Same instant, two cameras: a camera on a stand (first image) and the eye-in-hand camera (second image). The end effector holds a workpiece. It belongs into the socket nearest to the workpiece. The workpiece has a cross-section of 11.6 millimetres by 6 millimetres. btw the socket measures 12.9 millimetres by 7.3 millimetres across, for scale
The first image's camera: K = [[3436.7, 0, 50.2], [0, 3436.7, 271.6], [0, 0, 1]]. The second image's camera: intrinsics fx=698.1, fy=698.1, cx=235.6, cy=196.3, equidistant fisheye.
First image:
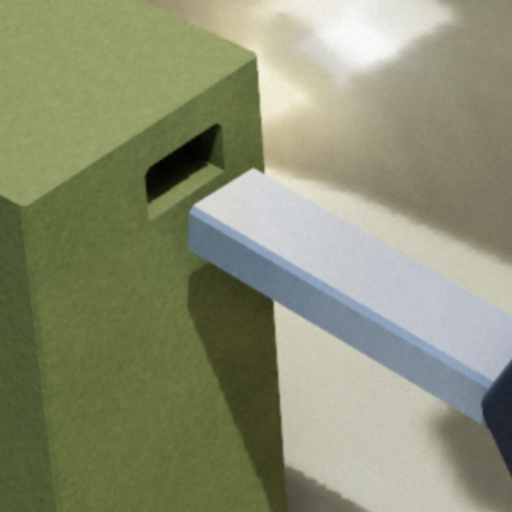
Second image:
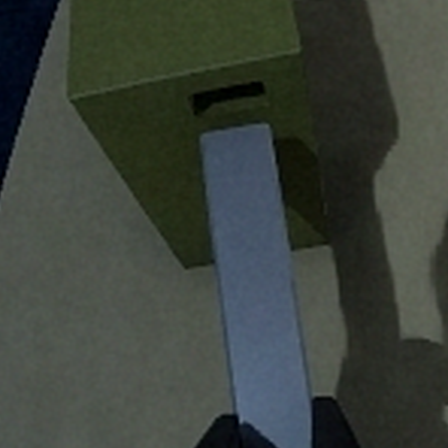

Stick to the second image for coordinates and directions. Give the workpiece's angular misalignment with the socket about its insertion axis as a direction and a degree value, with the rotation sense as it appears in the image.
clockwise 2.8 deg

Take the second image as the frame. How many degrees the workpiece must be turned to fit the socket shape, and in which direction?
2.8° counterclockwise

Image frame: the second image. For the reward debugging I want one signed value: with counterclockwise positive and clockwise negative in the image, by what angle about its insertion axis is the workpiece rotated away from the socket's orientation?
-2.8°

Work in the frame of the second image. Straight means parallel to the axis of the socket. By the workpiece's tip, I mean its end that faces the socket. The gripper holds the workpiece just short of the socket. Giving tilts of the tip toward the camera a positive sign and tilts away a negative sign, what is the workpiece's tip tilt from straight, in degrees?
+4.7°

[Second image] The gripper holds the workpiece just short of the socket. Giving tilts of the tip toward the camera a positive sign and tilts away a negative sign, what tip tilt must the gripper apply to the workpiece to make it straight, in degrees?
-4.7°

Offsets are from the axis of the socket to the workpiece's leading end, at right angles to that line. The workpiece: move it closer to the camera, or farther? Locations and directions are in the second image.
Closer
